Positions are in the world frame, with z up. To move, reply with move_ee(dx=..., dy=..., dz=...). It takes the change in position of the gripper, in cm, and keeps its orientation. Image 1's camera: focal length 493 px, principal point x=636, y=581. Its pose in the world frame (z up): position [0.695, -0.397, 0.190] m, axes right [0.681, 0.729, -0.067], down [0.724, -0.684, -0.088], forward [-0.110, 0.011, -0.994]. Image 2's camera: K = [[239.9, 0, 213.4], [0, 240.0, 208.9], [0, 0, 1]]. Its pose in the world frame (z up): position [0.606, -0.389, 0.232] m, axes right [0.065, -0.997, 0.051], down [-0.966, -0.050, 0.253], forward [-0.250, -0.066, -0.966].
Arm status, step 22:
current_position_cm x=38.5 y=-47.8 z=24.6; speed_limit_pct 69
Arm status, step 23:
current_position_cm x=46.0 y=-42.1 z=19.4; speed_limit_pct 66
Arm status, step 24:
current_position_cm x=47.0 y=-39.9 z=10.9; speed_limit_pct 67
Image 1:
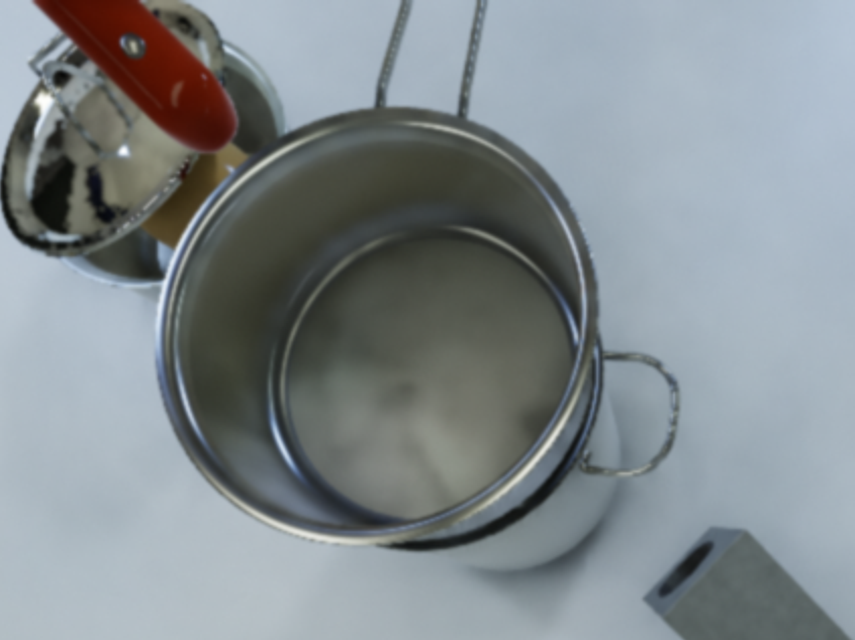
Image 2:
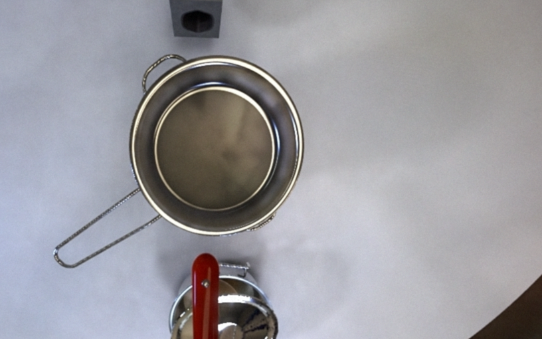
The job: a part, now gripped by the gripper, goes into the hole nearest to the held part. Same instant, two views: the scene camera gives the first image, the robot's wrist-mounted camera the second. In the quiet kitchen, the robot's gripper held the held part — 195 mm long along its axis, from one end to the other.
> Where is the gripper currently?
x=47.0 y=-39.9 z=10.9
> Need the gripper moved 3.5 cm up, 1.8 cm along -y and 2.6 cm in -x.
move_ee(dx=-2.6, dy=-1.8, dz=3.5)
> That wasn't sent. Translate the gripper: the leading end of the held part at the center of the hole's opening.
move_ee(dx=14.6, dy=1.3, dz=-4.5)
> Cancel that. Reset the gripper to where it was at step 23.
move_ee(dx=-1.0, dy=-2.2, dz=8.5)
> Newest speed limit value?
67%
